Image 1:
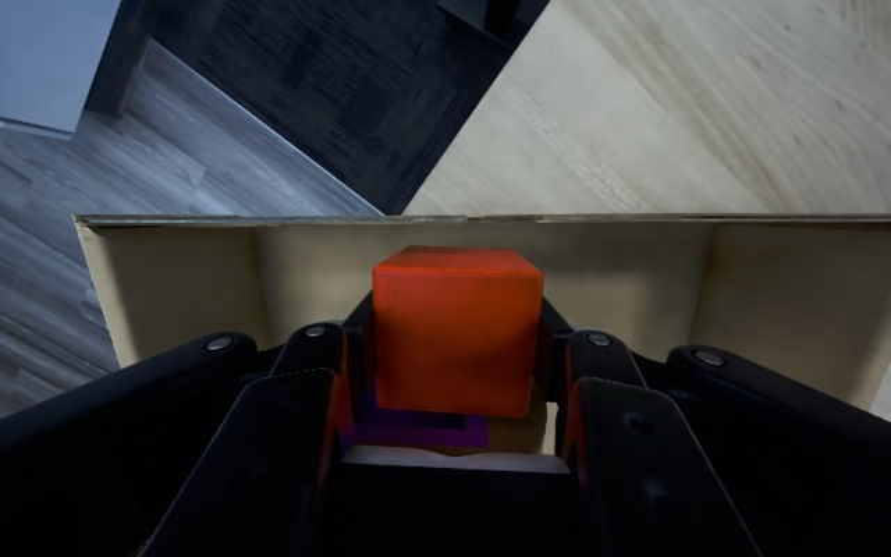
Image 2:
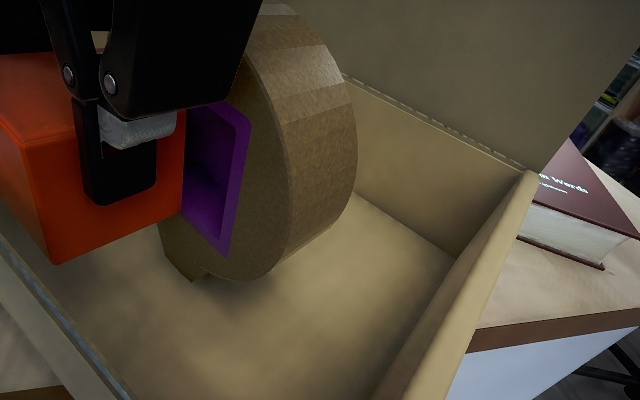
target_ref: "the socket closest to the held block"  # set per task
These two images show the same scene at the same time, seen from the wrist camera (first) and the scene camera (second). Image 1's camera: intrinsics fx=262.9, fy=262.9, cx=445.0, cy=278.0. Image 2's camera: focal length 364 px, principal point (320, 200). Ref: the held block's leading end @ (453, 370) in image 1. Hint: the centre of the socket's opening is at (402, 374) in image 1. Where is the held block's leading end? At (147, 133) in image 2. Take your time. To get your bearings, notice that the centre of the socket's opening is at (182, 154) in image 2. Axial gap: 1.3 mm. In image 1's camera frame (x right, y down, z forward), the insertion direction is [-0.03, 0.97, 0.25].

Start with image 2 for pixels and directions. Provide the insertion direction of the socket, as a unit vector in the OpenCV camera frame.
[0.61, -0.37, 0.71]
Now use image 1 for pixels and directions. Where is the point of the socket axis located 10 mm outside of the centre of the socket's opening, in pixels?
(402, 353)
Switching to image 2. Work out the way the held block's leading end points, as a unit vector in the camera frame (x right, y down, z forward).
[0.61, -0.37, 0.70]
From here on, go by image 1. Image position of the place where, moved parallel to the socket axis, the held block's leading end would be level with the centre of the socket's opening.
(453, 373)
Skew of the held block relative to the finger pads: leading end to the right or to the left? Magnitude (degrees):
Left, 1°
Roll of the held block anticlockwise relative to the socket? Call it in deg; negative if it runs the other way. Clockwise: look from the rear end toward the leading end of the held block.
-1
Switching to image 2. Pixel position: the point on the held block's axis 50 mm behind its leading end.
(4, 170)
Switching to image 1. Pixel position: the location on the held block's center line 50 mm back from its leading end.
(458, 256)
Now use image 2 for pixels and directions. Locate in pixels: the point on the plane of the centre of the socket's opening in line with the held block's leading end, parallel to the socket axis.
(150, 132)
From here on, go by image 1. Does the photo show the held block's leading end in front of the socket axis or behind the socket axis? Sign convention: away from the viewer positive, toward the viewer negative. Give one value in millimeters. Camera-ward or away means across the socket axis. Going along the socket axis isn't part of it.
0.2
